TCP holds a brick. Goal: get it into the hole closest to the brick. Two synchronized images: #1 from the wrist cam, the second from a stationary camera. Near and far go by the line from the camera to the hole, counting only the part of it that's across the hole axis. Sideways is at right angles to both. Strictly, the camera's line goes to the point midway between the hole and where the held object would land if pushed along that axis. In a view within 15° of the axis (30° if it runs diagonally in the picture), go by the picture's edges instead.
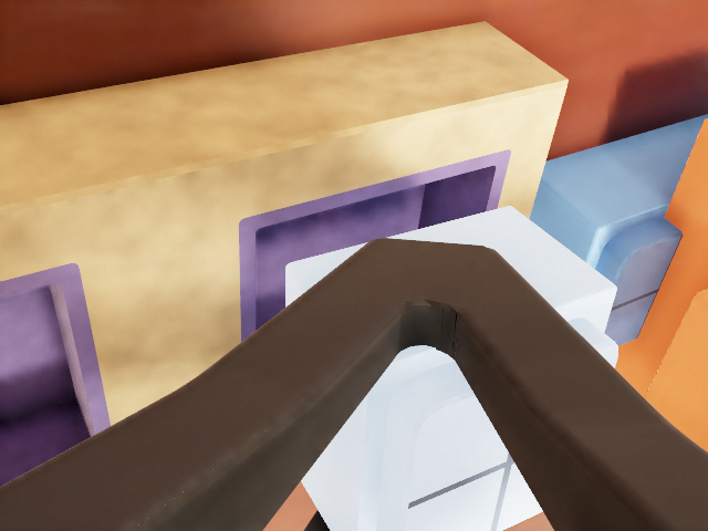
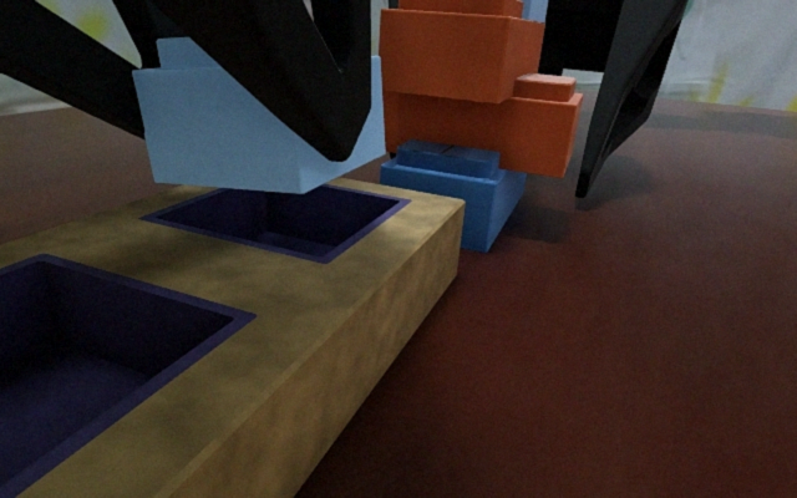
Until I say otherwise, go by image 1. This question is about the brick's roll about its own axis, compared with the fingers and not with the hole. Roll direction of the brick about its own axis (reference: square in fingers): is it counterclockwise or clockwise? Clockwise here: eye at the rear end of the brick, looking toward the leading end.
Clockwise
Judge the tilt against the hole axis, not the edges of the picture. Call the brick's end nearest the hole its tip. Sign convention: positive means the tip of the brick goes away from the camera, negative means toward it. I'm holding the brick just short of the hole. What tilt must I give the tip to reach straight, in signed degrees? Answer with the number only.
-6
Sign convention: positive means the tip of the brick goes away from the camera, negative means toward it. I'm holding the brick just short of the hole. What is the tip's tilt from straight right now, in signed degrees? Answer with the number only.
6
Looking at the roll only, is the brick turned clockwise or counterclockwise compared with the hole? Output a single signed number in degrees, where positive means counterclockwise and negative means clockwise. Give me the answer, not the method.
-1
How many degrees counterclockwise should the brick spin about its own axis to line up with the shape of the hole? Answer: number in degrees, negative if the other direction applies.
1
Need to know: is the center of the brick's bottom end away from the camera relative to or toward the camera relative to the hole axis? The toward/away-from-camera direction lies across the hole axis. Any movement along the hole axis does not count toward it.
Toward
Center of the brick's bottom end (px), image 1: (396, 334)
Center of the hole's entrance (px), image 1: (371, 296)
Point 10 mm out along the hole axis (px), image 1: (409, 344)
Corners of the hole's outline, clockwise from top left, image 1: (255, 229), (496, 164), (454, 344), (256, 418)
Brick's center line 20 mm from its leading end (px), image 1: (487, 438)
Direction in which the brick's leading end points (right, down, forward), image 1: [-0.47, -0.52, 0.71]
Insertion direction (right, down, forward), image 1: [-0.48, -0.61, 0.63]
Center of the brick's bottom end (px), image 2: (278, 167)
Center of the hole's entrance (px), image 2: (288, 208)
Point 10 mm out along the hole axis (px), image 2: (287, 159)
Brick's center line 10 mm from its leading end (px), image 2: (271, 114)
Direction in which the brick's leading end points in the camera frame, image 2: [0.04, 0.93, 0.37]
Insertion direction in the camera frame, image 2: [-0.07, 0.92, 0.39]
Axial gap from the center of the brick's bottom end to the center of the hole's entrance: 8.6 mm
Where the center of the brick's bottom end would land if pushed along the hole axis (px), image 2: (279, 209)
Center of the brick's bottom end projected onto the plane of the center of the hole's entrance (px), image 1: (363, 292)
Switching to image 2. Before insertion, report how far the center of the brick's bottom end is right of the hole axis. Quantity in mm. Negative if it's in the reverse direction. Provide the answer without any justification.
-1.8
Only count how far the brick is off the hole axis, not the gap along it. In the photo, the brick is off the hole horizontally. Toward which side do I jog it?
The right side
